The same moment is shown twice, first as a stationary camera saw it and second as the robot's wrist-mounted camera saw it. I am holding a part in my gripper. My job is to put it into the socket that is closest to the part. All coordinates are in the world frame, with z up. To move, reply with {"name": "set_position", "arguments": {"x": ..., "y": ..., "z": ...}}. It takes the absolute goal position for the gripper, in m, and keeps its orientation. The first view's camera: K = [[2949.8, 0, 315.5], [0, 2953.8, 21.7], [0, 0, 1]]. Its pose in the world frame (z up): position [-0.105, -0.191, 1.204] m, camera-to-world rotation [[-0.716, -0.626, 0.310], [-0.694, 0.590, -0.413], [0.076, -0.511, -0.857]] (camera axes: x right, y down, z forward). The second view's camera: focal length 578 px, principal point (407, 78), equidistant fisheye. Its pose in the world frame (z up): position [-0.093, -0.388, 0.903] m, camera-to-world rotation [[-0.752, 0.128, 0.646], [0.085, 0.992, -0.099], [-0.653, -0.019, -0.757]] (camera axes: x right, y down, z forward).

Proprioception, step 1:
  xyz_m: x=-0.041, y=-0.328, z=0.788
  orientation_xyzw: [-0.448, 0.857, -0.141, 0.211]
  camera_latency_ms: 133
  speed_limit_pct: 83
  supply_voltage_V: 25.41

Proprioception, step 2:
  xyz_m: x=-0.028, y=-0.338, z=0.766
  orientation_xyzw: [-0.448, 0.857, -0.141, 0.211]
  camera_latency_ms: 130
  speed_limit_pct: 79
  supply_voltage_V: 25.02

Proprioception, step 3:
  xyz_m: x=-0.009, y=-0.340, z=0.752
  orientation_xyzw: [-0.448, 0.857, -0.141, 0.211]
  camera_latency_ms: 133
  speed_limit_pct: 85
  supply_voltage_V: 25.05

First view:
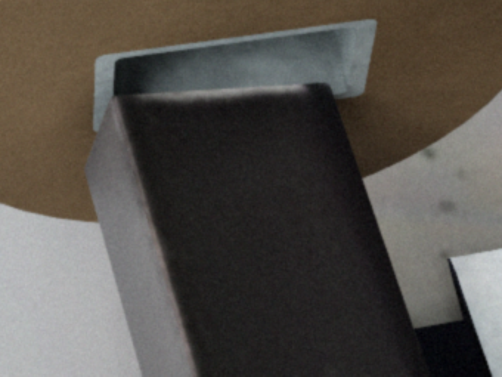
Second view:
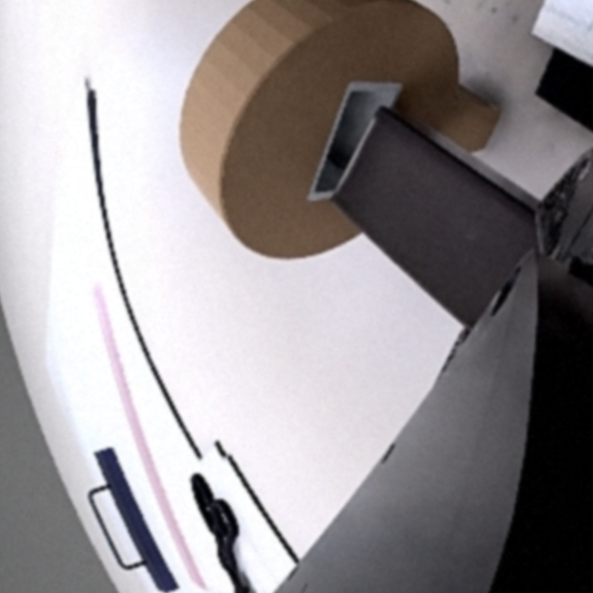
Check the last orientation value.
[-0.448, 0.857, -0.141, 0.211]

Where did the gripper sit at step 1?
x=-0.041, y=-0.328, z=0.788
